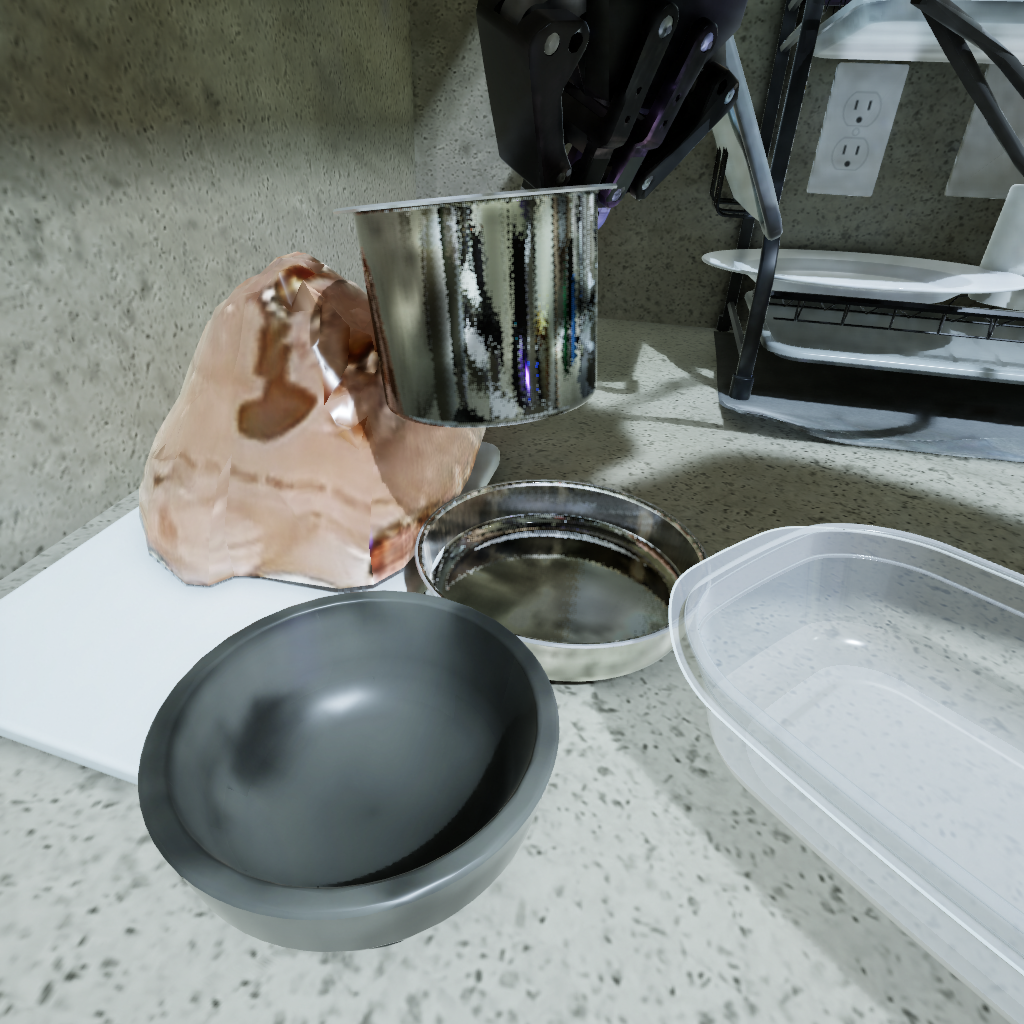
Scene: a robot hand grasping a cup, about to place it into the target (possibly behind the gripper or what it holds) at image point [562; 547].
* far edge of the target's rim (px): [560, 482]
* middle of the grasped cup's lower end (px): [492, 397]

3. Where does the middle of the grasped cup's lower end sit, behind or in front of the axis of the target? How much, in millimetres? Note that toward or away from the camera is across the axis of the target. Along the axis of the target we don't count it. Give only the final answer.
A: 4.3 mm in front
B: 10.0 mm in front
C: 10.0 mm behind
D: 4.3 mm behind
D

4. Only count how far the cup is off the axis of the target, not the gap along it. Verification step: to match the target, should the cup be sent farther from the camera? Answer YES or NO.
NO
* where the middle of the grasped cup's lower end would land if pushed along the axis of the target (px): [488, 537]

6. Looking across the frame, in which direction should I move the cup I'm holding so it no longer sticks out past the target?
To the right.

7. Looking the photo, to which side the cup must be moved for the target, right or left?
Right

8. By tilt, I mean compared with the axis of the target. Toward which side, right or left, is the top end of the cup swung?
left

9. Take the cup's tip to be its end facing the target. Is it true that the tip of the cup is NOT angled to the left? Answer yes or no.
yes
